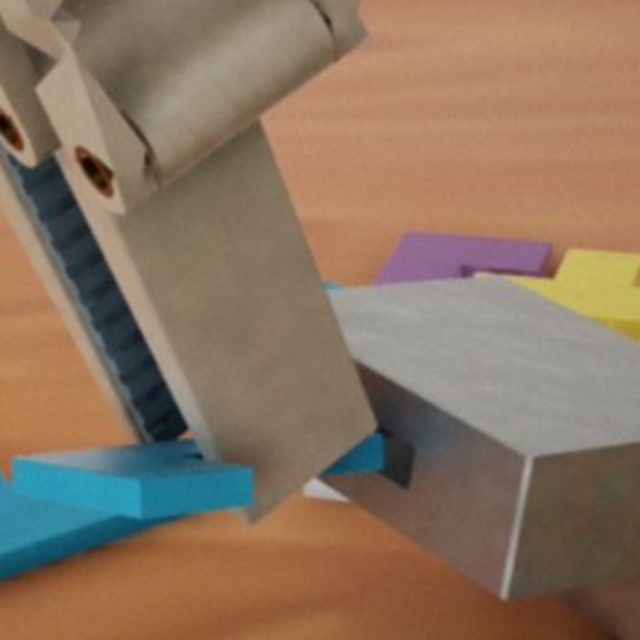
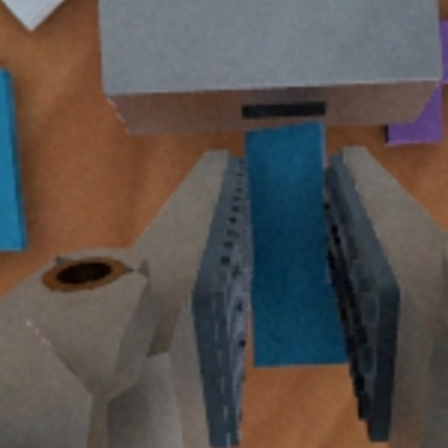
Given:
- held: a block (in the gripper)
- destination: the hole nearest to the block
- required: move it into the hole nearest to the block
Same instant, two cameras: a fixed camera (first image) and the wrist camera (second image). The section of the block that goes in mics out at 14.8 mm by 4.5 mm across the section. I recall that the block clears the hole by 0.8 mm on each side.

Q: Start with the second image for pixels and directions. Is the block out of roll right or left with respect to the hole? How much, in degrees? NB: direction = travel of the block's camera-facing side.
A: left, 17°
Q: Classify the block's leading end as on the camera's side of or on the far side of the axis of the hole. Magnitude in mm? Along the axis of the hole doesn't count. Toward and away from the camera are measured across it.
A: camera's side, 0.2 mm
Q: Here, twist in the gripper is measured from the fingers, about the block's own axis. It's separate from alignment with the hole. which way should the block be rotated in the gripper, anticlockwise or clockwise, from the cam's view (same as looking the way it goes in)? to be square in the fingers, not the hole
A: clockwise
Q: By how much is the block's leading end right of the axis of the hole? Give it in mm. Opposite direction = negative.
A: -0.2
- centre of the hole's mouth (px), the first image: (373,445)
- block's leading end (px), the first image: (348,446)
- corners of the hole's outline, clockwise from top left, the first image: (338,401), (416,447), (408,491), (331,443)
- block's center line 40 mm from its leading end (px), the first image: (76,476)
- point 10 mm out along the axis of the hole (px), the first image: (310,453)
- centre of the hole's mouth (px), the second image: (284,110)
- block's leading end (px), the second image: (284,130)
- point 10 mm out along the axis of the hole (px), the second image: (288,162)
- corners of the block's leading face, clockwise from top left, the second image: (244,131), (320,120), (325,129), (251,139)
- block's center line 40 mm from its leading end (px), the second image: (293,340)
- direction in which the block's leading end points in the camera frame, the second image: [-0.04, -1.00, 0.05]
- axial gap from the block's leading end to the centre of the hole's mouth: 3.9 mm
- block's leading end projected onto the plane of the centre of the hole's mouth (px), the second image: (283,110)
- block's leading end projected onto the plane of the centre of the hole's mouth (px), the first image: (372,443)
